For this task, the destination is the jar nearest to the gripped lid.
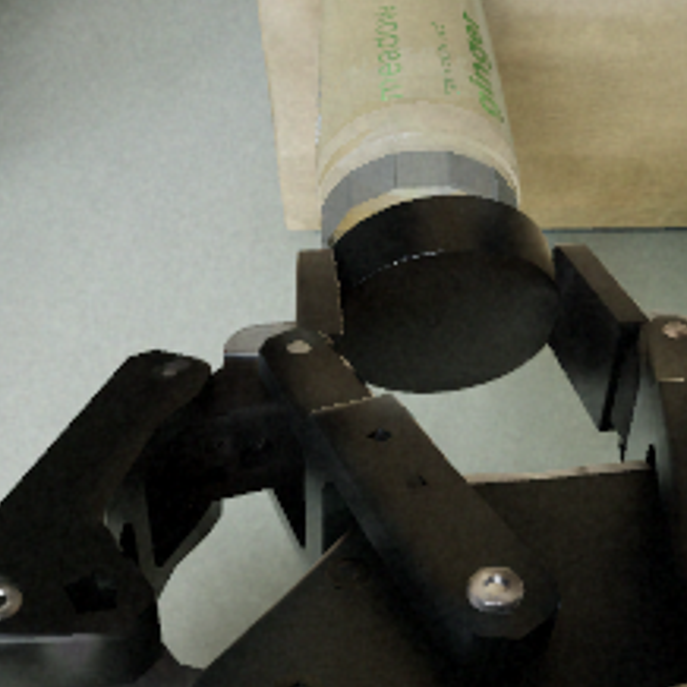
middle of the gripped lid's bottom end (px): (436, 276)
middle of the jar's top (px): (422, 252)
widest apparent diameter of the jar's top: 200 px
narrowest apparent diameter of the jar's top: 129 px
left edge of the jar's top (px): (321, 259)
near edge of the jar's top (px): (416, 180)
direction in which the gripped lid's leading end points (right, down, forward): [0.01, -0.72, 0.69]
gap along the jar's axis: 4.2 mm
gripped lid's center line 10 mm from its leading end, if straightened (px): (438, 315)
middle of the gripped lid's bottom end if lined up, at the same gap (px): (423, 268)
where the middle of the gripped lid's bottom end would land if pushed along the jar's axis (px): (435, 261)

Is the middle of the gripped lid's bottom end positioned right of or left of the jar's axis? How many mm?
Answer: 2.6 mm right

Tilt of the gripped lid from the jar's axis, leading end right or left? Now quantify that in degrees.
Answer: 4° left

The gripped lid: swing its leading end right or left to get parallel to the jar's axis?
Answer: right

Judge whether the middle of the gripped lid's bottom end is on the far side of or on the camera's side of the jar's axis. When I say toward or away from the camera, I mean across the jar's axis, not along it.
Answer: far side

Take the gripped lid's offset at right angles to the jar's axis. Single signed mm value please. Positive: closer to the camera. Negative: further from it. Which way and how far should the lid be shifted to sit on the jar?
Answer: 3.2
